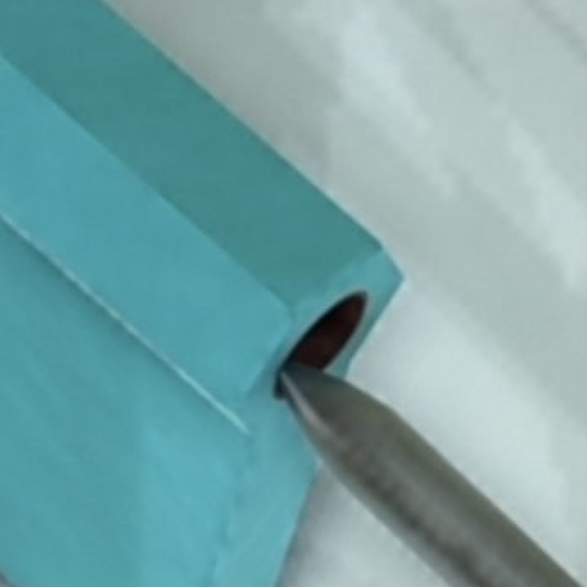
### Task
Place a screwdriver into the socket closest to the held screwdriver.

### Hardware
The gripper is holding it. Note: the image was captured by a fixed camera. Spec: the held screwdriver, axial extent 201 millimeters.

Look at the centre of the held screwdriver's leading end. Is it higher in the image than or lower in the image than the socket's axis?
Lower
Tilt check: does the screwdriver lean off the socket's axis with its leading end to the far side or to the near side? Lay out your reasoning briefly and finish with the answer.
If it were straight, the screwdriver would be seen about 73° from end-on
It's seen about 78° from end-on
Its rear end leans 78 - 73 = 5° to the far side, so its leading end points to the near side
Answer: Near side
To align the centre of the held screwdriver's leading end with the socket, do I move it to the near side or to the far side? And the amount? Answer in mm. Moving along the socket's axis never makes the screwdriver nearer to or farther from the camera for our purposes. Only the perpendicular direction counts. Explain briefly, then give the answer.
Leading end at [283, 368], socket at [320, 345]
Gap along the axis ≈ 0.3 mm
Pushed straight in, it lands at [279, 365]
Its miss has a component of 16.8 px to the near side
Scale that way ≈ 4.23 px/mm
Offset = 16.8 / 4.23 = 4.0 mm
Answer: 4.0 mm to the far side
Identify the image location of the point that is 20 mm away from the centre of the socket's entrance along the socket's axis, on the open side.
[535, 533]
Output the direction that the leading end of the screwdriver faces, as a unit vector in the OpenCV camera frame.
[-0.73, -0.66, 0.15]
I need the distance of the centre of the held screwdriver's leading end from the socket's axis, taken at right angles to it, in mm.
4.9
